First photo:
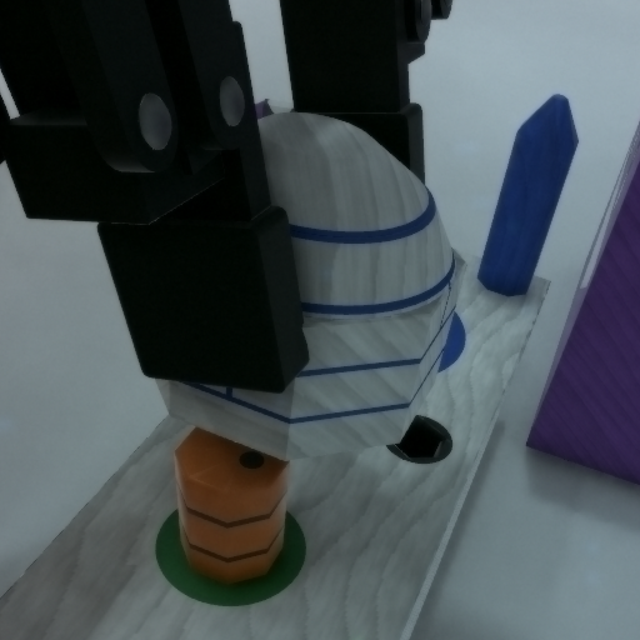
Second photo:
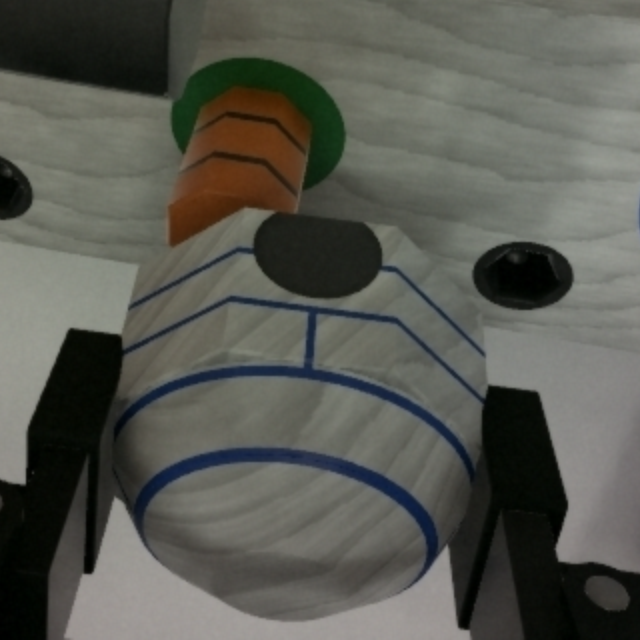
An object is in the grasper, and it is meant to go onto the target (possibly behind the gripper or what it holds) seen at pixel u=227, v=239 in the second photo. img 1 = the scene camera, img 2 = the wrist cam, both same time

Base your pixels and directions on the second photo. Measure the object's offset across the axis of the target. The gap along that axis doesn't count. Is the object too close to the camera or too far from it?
Too far

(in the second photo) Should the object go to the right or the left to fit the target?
It should go to the left.

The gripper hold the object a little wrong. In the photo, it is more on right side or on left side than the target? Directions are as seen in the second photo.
Right side

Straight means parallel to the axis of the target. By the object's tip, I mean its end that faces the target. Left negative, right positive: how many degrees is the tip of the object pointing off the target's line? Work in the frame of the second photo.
-4°

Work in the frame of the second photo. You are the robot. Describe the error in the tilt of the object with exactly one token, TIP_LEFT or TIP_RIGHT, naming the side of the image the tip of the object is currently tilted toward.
TIP_LEFT
